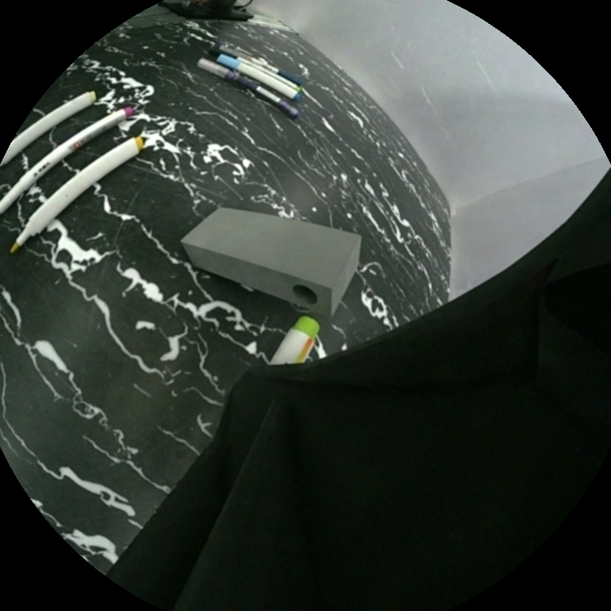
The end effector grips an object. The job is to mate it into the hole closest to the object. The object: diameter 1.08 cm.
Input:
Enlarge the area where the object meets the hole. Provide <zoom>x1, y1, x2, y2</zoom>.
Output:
<zoom>250, 240, 380, 370</zoom>
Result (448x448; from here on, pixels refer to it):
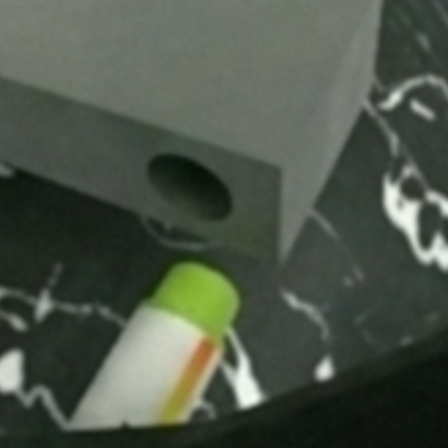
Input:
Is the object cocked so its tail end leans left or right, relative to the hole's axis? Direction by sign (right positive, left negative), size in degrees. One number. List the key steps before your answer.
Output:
Leading end at (205, 286)
10 mm back along its center line: (166, 355)
If it were straight, that would be at (165, 355)
The difference has a component of 0.6 px right
At about 8.99 px/mm, that's 0.6 / 8.99 = 0.1 mm
Its tail end leans asin(0.1 / 10) = 1° that way, so its leading end points left
=> 1
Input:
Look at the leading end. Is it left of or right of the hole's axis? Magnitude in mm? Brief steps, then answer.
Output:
Leading end at (205, 286), hole at (189, 188)
Gap along the axis ≈ 9.5 mm
Pushed straight in, it lands at (240, 225)
Its miss has a component of 62.5 px right
Scale that way ≈ 8.22 px/mm
Offset = 62.5 / 8.22 = 7.6 mm
=> 7.6 mm right
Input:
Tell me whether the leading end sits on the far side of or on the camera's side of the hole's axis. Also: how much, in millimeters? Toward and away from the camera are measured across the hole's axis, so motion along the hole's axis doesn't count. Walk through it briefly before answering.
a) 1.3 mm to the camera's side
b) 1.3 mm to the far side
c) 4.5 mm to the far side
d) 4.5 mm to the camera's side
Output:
Leading end at (205, 286), hole at (189, 188)
Gap along the axis ≈ 9.5 mm
Pushed straight in, it lands at (240, 225)
Its miss has a component of 5.5 px away from the camera
Scale that way ≈ 4.34 px/mm
Offset = 5.5 / 4.34 = 1.3 mm
=> b
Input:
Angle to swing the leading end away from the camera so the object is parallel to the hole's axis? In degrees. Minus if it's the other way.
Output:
0
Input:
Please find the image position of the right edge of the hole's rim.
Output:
(231, 213)
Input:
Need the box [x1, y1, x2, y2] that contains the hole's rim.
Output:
[147, 153, 233, 221]
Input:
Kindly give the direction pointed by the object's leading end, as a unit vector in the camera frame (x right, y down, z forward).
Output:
[0.45, -0.74, 0.50]
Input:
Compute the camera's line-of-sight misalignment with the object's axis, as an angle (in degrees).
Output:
63
